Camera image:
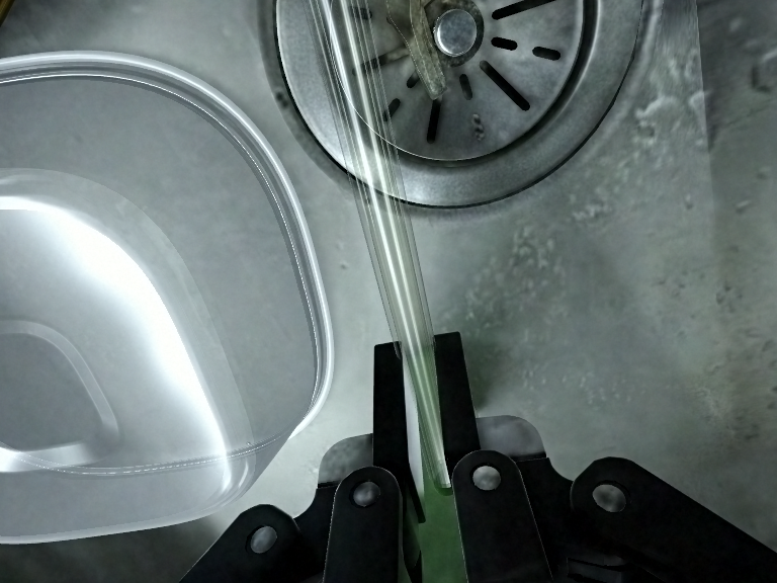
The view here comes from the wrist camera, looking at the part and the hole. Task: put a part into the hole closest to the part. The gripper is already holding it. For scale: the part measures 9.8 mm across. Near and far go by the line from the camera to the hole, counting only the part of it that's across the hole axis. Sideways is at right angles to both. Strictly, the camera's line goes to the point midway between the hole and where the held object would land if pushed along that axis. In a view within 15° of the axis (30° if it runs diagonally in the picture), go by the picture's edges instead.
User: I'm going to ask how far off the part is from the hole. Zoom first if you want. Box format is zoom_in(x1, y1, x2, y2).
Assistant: zoom_in(340, 370, 470, 500)
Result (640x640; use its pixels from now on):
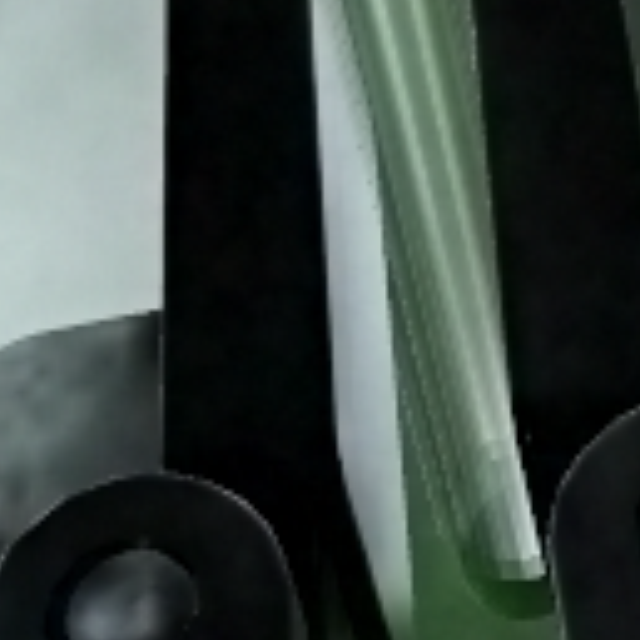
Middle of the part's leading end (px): [515, 508]
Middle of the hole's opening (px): [539, 542]
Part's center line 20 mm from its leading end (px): [467, 302]
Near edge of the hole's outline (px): [576, 601]
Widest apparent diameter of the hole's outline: 172 px
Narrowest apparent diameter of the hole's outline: 134 px
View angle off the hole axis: 42°
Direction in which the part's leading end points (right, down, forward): [0.20, 0.79, 0.58]
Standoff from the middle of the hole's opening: 2.8 mm
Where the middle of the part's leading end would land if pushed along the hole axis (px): [533, 537]
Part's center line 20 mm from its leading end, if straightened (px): [380, 292]
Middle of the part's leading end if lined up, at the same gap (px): [521, 513]
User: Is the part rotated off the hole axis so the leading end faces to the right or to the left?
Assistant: Left
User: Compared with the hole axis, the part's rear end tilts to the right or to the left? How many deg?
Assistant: 11° right
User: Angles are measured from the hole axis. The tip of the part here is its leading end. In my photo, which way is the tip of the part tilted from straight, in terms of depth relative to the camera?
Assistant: Away from the camera
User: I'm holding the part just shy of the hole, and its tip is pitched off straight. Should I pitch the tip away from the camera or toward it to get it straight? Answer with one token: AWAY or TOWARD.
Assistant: TOWARD
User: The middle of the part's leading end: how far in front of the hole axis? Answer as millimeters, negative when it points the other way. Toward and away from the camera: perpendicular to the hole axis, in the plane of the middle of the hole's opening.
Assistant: -0.6
